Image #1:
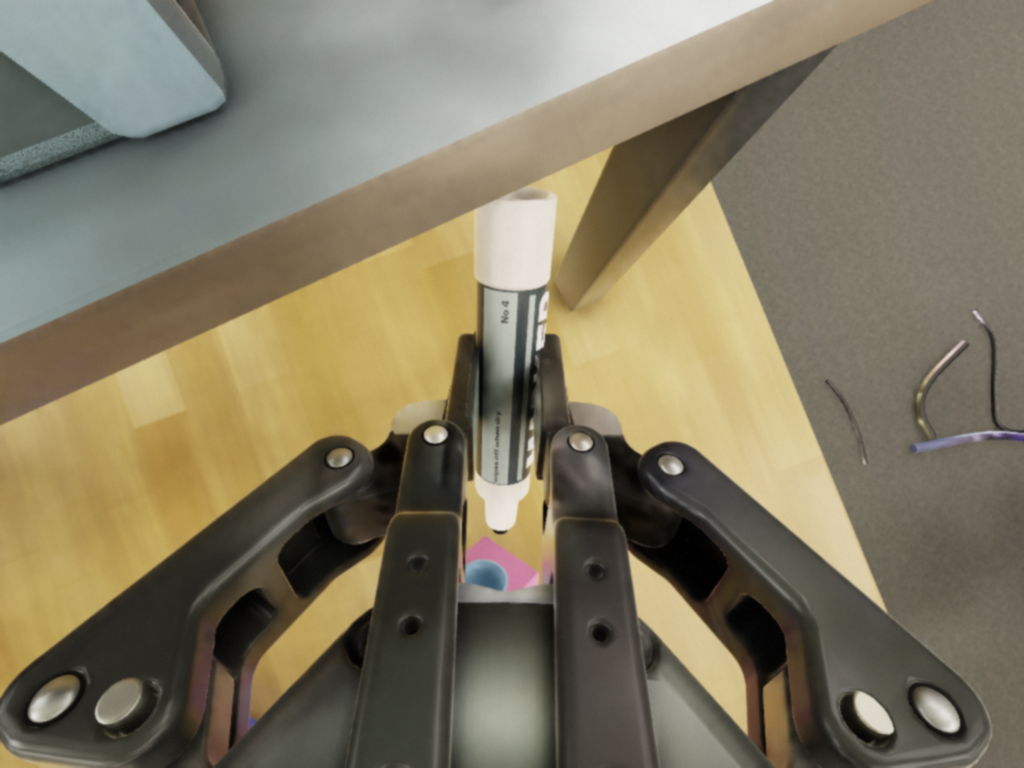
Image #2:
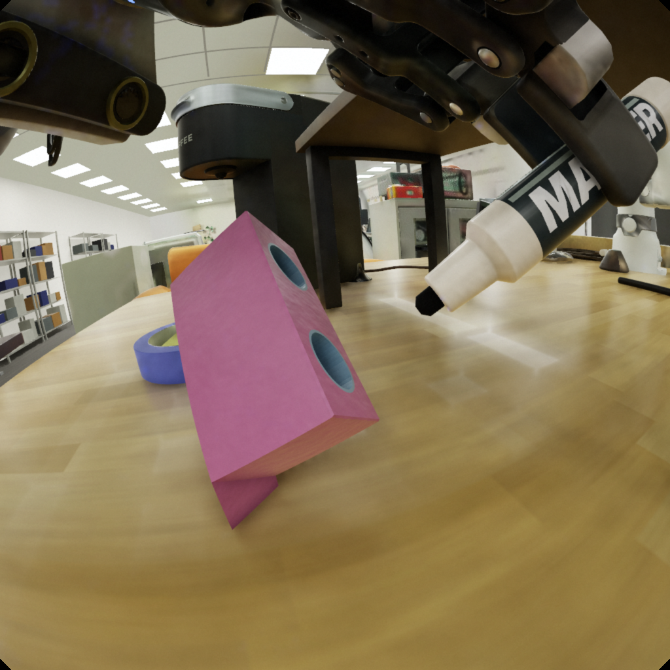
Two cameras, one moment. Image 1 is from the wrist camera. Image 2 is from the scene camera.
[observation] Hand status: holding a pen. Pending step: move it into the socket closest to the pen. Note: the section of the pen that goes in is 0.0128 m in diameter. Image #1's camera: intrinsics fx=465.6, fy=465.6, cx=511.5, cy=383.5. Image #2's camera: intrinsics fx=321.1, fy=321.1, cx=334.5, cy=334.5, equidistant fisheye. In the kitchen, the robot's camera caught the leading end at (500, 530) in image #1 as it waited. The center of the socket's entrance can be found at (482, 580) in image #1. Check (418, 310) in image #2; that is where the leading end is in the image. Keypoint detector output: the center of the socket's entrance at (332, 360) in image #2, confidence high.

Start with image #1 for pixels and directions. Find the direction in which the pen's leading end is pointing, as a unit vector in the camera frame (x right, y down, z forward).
[-0.05, 0.85, 0.53]

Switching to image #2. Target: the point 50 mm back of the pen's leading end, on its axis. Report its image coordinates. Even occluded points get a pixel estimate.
(565, 190)

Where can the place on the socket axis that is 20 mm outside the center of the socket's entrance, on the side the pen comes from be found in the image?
(394, 318)

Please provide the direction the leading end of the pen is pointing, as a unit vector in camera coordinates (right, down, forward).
[-0.75, 0.60, 0.28]

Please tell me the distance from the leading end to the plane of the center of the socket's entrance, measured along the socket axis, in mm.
26.2 mm

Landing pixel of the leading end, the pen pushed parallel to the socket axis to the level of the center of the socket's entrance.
(330, 369)

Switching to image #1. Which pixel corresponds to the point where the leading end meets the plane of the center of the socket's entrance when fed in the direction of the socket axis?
(498, 580)

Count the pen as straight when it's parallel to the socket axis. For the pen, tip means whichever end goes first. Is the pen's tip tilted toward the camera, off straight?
No.

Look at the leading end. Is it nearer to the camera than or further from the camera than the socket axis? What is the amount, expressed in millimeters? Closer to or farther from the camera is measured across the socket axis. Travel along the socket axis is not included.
Nearer, 0.1 mm

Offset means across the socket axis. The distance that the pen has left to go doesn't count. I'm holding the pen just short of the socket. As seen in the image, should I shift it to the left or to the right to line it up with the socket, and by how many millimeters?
To the left, 6.1 mm

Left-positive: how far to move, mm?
6.1 mm

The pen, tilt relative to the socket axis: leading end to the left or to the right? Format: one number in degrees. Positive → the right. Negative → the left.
0

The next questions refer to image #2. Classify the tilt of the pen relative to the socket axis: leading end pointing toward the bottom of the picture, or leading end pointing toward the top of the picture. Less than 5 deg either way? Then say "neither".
neither

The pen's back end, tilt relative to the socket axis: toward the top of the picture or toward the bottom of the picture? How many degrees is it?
Up, 4 deg

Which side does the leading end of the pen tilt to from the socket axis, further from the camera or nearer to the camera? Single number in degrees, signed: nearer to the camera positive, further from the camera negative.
-1
